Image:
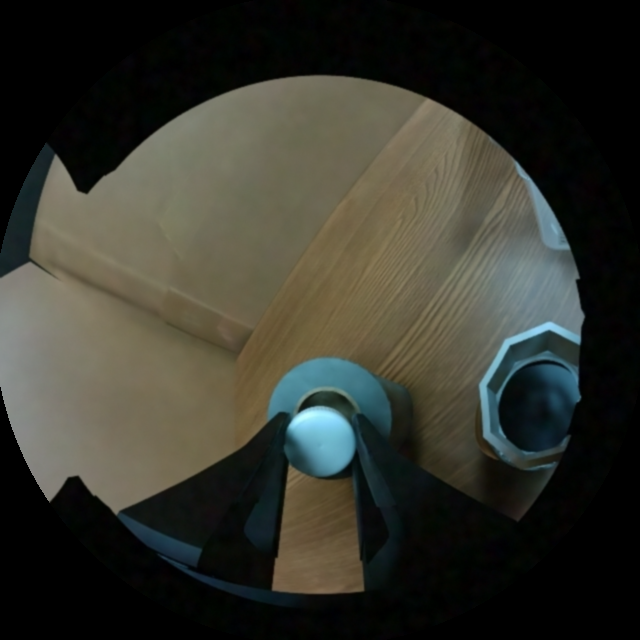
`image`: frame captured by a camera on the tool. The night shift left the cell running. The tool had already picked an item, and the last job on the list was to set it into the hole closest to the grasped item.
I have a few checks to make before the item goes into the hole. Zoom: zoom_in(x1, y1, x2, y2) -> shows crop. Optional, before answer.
zoom_in(240, 370, 390, 520)
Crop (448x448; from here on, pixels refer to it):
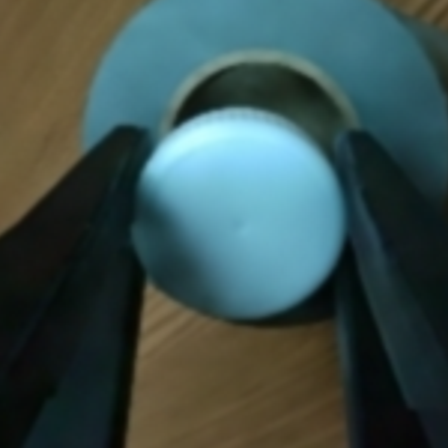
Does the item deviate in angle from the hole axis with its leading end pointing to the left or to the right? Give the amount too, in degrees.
Left, 14°
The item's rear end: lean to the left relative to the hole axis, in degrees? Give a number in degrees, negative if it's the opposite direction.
-14
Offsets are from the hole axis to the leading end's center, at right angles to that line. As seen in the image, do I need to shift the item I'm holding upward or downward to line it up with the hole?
upward
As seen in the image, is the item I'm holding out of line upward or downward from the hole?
downward
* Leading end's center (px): (239, 202)
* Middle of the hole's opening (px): (257, 152)
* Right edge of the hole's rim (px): (351, 152)
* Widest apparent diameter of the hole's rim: 183 px
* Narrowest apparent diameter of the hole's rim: 176 px
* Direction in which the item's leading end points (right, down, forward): [0.00, 0.31, 0.95]
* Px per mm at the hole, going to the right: 5.8
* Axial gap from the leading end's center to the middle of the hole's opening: 10.8 mm
